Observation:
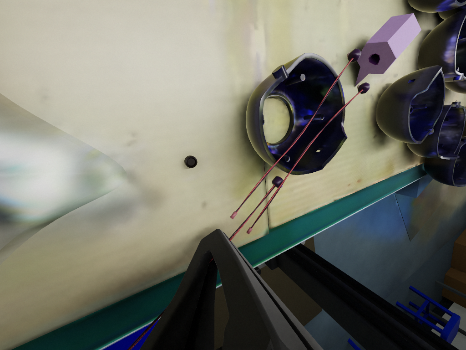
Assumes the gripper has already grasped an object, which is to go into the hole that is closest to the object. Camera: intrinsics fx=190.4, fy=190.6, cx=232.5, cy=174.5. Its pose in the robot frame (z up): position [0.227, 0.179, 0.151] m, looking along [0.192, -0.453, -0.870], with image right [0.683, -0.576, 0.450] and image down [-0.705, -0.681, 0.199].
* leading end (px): [280, 179]
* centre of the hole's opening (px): [374, 59]
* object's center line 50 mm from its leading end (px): [223, 244]
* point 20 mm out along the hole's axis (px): [360, 75]
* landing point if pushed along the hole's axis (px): [388, 58]
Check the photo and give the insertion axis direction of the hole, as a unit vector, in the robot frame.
[1.00, 0.00, 0.00]
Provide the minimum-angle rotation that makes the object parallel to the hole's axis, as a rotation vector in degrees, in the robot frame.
[0, 0, -1]
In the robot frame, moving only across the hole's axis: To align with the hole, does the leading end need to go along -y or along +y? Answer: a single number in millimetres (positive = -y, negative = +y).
-3
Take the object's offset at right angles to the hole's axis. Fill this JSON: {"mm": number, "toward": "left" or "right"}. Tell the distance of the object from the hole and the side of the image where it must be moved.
{"mm": 7, "toward": "left"}
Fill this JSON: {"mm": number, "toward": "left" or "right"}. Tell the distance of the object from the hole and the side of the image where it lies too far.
{"mm": 7, "toward": "right"}
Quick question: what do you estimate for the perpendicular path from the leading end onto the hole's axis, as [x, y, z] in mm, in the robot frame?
[0.0, 2.7, -8.1]
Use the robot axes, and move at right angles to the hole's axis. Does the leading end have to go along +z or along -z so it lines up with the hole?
-z
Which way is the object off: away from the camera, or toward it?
toward
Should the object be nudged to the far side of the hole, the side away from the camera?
Yes
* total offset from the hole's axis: 9 mm
